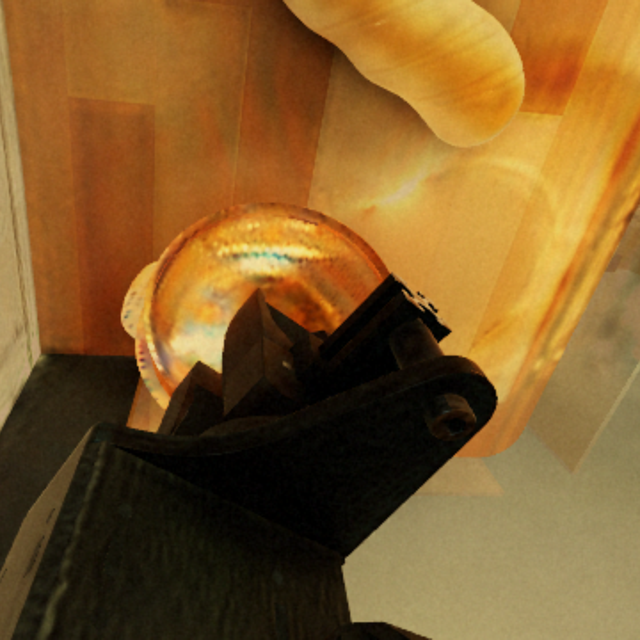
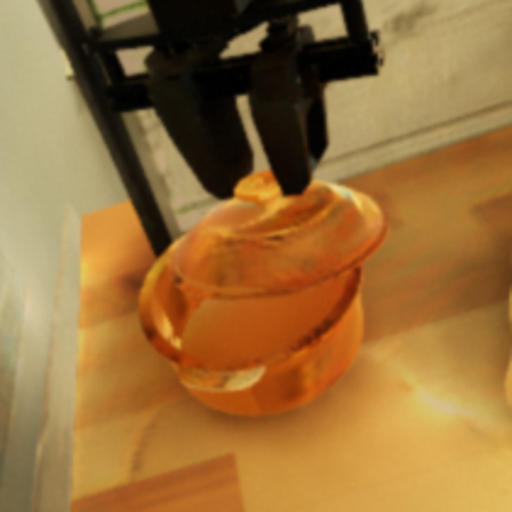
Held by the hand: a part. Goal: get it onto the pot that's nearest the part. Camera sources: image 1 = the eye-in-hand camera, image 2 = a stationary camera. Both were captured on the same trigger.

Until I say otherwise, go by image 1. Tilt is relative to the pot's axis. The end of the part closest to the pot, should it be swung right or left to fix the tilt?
It should be swung left.
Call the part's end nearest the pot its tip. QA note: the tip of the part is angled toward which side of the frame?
Right
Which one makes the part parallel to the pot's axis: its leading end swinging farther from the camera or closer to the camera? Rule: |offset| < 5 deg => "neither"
closer
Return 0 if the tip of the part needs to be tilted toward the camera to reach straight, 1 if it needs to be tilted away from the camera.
0
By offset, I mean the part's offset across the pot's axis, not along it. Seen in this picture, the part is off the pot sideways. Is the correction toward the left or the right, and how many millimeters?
Toward the left, 4.4 mm
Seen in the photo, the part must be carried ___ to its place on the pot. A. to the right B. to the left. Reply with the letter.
B
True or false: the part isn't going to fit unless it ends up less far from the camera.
False
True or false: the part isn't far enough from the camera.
True
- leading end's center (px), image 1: (267, 331)
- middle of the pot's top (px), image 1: (259, 349)
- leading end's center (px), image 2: (277, 239)
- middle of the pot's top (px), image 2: (247, 278)
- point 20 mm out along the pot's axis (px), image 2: (233, 240)
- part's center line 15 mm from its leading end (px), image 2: (267, 204)
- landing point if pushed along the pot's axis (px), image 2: (284, 264)
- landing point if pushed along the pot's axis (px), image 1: (262, 312)
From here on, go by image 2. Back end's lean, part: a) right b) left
a
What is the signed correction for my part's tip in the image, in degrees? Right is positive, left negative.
3°
